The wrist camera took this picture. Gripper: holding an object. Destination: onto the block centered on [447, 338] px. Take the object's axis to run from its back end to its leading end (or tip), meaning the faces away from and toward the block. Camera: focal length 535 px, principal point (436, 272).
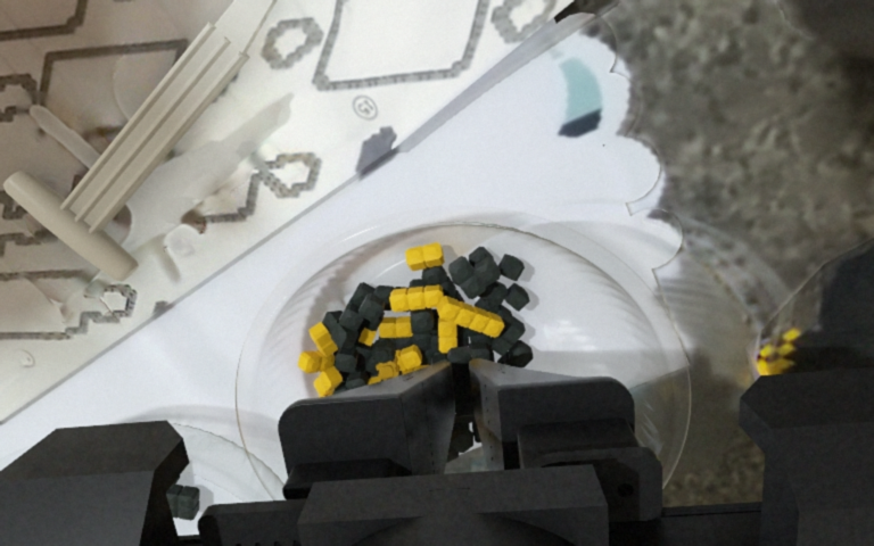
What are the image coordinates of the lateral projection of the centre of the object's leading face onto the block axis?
(446, 378)

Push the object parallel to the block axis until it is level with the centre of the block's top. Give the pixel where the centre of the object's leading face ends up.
(462, 337)

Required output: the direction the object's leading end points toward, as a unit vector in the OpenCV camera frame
[0.05, -0.21, 0.98]

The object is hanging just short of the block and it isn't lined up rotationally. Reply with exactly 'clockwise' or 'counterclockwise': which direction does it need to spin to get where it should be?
clockwise

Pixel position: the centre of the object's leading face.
(462, 377)

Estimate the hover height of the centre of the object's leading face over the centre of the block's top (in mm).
29.1 mm

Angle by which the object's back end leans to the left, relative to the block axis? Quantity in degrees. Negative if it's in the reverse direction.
0.9

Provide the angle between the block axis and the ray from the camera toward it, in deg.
29.0 deg

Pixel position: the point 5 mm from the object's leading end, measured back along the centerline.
(462, 383)

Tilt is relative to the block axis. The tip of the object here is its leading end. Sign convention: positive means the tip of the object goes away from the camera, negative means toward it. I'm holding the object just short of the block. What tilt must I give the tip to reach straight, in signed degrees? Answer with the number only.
-9.7

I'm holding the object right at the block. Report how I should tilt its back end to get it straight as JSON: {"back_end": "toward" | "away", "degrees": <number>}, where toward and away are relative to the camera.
{"back_end": "away", "degrees": 9.7}
